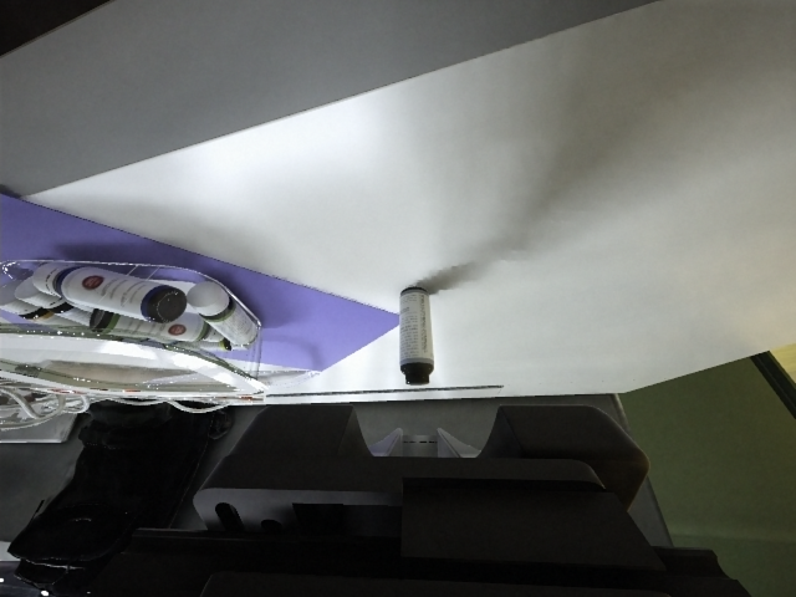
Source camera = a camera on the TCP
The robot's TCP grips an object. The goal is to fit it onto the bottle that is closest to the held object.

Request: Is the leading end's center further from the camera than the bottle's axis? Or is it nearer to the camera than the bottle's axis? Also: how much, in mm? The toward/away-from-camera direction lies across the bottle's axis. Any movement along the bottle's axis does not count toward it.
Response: Hard to tell from this view: probably between 8 mm nearer and 9 mm further. A closer look or another angle would help.
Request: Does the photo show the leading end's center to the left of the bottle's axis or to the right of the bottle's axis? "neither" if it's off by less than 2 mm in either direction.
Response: neither
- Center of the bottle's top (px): (417, 383)
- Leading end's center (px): (419, 435)
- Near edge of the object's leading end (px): (419, 435)
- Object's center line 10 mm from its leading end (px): (420, 455)
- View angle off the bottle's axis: 79.2°
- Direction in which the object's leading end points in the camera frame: [0.01, -0.86, 0.51]
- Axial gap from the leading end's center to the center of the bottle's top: 31 mm
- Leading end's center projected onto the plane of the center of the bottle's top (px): (417, 382)
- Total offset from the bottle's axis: 2 mm
